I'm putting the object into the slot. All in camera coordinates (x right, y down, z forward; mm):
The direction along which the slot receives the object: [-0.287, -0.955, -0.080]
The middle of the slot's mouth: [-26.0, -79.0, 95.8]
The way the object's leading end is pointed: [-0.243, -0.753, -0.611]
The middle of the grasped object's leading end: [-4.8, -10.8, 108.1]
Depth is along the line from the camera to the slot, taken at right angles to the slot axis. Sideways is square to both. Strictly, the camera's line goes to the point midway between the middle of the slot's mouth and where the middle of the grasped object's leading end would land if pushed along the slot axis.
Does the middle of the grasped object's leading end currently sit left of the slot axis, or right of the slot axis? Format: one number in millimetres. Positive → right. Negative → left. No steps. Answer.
+0.8

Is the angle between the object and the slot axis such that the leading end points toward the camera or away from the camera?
Toward

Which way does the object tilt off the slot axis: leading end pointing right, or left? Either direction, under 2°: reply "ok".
ok

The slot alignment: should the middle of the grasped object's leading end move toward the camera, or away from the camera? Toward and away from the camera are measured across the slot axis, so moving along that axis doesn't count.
Toward
